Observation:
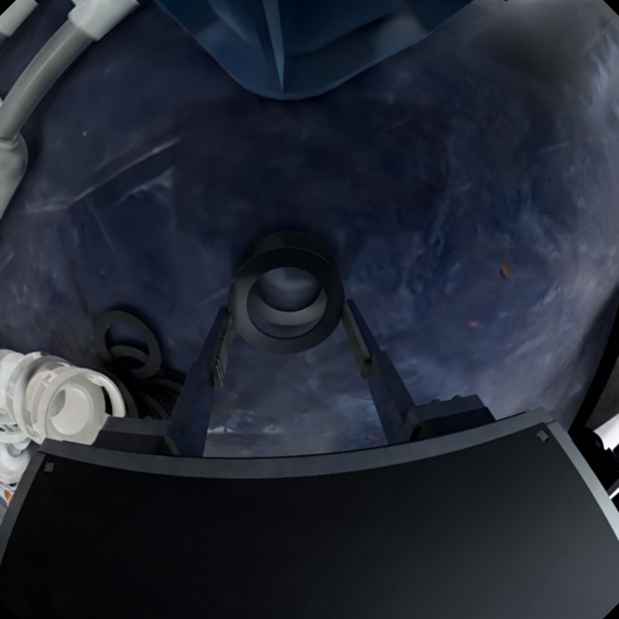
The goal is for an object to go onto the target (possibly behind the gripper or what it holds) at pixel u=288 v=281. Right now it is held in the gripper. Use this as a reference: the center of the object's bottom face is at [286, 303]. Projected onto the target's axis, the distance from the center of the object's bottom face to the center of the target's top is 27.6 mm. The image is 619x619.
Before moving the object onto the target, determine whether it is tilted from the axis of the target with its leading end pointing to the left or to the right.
Left

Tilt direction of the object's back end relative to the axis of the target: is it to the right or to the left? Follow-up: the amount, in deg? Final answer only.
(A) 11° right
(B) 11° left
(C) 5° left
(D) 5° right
D

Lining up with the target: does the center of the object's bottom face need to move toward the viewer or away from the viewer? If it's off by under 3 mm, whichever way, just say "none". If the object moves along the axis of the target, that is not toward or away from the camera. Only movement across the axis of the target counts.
none

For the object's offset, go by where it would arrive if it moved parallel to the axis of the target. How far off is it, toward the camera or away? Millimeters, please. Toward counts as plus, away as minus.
-1.9 mm

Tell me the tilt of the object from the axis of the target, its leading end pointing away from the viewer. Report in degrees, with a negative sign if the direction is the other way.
1

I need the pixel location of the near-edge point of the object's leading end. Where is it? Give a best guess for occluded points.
[291, 246]

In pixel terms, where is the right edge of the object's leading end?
[343, 305]

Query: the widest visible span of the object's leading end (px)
116 px

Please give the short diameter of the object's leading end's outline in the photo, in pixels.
104 px

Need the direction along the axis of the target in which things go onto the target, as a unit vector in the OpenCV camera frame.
[-0.03, -0.47, 0.88]

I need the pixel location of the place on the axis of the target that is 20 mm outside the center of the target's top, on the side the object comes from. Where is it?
[287, 294]

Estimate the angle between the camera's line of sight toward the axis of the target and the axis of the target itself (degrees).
22°

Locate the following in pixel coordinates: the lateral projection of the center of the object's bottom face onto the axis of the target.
[287, 300]

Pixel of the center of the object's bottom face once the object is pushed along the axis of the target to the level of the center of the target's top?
[288, 284]

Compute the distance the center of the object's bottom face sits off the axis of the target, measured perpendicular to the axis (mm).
1.9 mm
